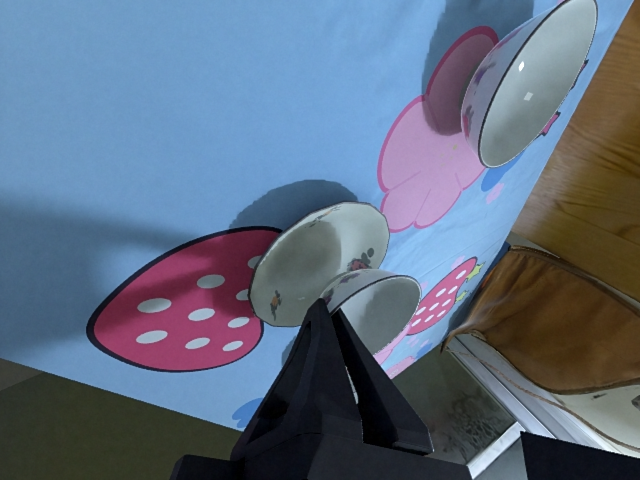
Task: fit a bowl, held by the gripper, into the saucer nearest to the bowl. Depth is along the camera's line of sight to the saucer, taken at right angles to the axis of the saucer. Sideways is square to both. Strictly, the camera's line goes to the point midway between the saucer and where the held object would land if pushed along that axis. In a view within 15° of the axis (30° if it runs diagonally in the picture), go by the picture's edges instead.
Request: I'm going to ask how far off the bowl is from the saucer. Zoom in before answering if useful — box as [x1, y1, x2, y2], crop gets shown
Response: [210, 150, 470, 410]
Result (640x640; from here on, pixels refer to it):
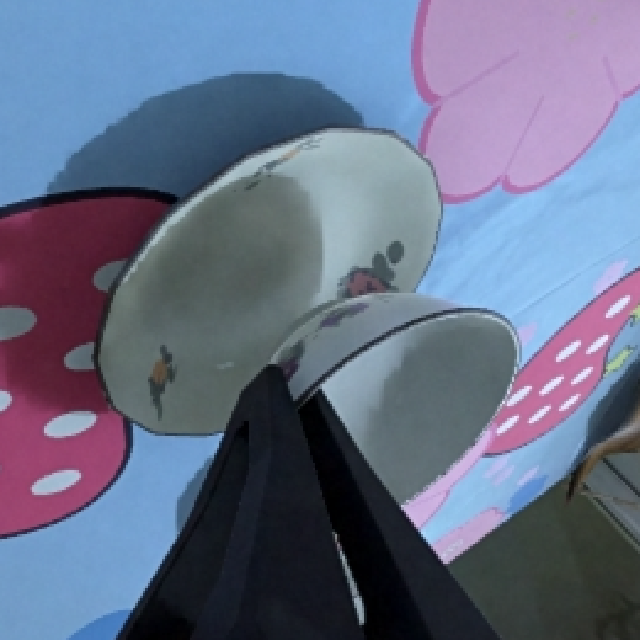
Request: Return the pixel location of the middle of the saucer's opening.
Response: (290, 302)
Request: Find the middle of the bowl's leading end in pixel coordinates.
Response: (323, 347)
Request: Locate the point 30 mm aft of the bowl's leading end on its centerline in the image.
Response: (377, 419)
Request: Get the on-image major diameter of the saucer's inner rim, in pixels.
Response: 389 px
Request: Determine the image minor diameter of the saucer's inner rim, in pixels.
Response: 223 px
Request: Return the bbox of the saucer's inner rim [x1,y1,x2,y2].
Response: [101, 135, 436, 433]
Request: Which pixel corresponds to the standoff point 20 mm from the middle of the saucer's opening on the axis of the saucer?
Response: (327, 350)
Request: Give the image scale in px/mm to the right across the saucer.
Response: 3.4
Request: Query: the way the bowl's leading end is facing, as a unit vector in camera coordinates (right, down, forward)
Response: [-0.44, -0.53, 0.73]
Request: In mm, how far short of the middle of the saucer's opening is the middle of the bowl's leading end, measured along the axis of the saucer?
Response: 5.1 mm
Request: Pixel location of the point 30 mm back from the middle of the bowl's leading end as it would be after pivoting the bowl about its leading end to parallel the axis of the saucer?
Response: (381, 421)
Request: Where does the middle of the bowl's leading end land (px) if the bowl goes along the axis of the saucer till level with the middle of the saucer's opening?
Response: (315, 336)
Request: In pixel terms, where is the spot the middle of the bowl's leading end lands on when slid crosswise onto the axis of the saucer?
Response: (299, 314)
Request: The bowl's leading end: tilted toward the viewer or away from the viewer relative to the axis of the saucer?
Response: Away
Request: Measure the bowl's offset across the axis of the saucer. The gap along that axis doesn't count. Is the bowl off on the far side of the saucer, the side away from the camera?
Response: Yes
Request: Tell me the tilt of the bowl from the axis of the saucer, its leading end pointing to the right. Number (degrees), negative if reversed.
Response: 1
